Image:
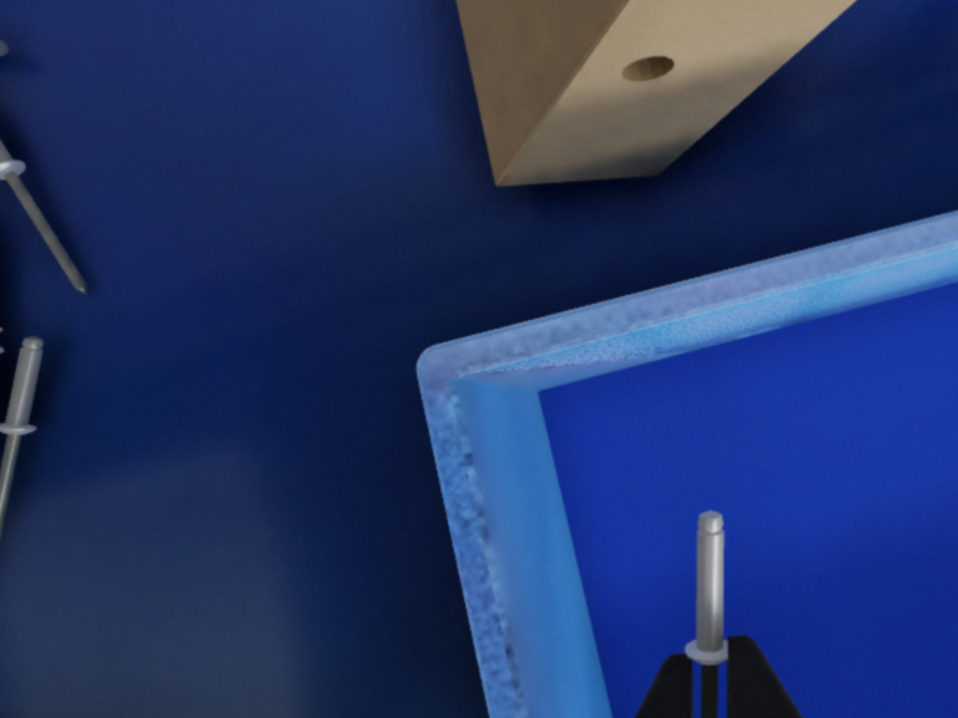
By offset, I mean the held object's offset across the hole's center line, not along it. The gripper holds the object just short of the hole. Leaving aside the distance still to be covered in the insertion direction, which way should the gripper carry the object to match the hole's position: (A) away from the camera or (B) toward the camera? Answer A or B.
A
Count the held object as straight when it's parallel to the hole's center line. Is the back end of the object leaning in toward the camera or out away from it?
away
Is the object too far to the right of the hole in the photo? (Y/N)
N
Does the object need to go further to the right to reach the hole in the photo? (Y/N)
Y
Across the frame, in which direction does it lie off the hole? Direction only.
left
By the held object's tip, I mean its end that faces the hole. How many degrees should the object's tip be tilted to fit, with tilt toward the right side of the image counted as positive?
-13.6°
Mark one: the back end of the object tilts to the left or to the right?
left
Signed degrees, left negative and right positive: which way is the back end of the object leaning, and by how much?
-13.6°
